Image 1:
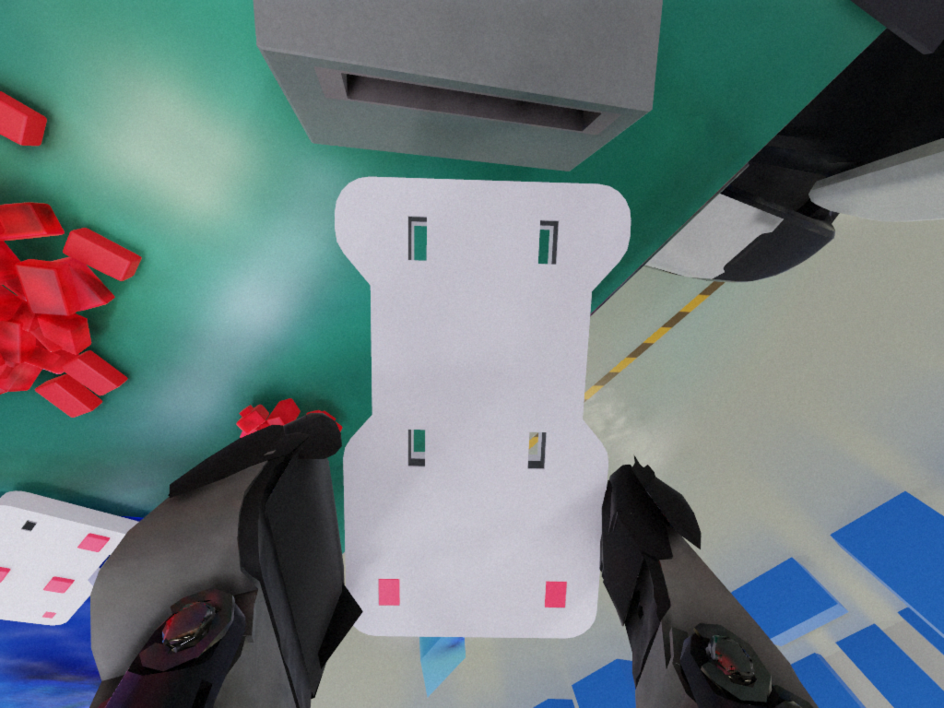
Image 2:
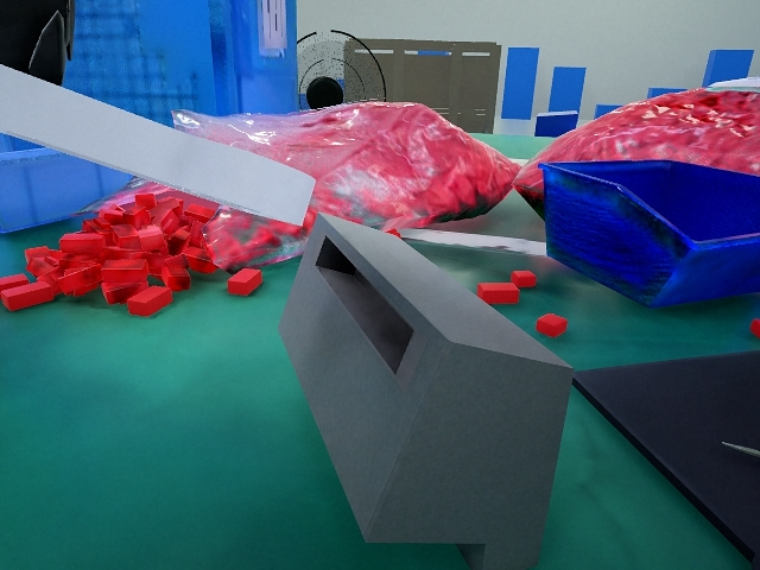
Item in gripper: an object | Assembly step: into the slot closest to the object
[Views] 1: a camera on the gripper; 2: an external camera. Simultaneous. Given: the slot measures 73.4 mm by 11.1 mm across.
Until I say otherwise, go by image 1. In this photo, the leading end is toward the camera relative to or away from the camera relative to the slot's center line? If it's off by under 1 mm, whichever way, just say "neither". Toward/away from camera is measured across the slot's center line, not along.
toward

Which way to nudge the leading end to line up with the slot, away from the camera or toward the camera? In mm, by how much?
away, 17.4 mm

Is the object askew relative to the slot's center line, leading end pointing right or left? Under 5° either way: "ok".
ok

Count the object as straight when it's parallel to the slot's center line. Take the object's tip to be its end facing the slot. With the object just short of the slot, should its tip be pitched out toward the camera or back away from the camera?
Out toward the camera

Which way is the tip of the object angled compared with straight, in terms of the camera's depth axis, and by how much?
Away from the camera, 1.8°

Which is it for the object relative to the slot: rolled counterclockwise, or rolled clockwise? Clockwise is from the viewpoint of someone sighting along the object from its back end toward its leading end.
counterclockwise

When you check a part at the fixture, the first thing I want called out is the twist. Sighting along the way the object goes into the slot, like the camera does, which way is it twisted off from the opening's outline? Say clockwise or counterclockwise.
counterclockwise

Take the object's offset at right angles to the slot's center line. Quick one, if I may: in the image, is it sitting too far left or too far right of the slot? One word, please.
right
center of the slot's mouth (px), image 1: [478, 106]
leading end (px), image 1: [483, 187]
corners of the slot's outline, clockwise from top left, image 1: [340, 72], [602, 113], [582, 131], [347, 98]
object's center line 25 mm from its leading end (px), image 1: [481, 288]
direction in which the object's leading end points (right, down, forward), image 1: [0.03, -0.99, -0.13]
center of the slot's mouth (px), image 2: [353, 290]
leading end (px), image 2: [276, 200]
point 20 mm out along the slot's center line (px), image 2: [285, 273]
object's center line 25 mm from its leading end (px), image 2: [173, 164]
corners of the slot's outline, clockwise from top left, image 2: [325, 235], [414, 330], [395, 375], [315, 265]
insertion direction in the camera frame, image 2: [0.87, 0.22, 0.44]
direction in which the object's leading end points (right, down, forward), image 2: [0.86, 0.25, 0.44]
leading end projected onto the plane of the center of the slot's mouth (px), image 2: [373, 230]
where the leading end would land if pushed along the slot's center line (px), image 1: [486, 63]

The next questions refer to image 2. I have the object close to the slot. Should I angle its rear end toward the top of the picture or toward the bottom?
Bottom

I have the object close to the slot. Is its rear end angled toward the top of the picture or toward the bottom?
Top
